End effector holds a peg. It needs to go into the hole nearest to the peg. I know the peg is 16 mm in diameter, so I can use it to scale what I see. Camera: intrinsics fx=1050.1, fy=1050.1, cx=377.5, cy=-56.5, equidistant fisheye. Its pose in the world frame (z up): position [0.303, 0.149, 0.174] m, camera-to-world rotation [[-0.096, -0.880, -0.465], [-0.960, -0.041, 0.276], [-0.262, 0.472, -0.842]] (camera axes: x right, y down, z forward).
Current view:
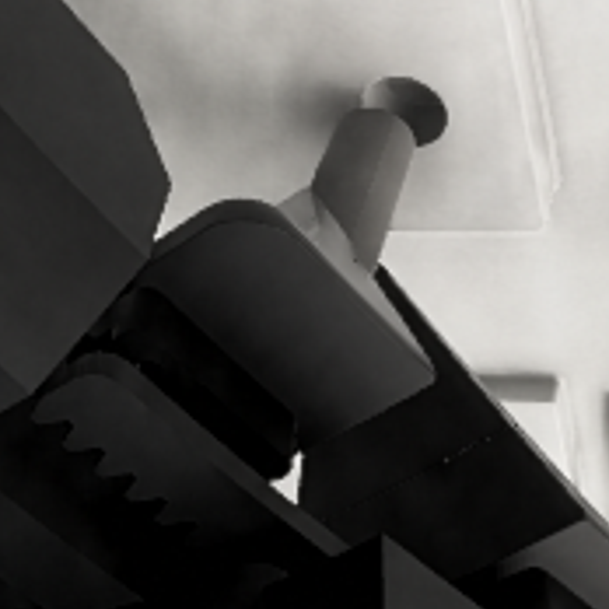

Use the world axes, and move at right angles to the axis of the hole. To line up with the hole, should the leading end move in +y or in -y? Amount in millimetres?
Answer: -y, 4.9 mm
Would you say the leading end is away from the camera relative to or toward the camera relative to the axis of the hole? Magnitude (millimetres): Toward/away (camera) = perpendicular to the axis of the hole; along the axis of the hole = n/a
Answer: Away, 5.1 mm
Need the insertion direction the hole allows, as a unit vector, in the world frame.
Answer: [0.00, 0.00, -1.00]
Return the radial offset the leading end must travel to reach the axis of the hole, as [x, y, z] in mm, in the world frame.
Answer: [3.5, -4.9, 0.0]
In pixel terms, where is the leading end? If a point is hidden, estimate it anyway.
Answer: (375, 138)
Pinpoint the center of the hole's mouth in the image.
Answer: (404, 112)
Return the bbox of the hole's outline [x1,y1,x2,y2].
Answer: [362, 77, 446, 147]
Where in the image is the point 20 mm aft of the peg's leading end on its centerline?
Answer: (348, 208)
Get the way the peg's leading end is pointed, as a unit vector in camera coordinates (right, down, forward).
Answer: [0.24, -0.48, 0.85]
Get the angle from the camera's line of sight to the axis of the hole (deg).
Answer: 40°
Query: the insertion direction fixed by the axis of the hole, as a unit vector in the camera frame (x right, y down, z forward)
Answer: [0.26, -0.47, 0.84]
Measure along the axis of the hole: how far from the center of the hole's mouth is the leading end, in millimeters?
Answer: 4.3 mm
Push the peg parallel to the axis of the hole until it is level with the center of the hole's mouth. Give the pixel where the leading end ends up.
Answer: (381, 125)
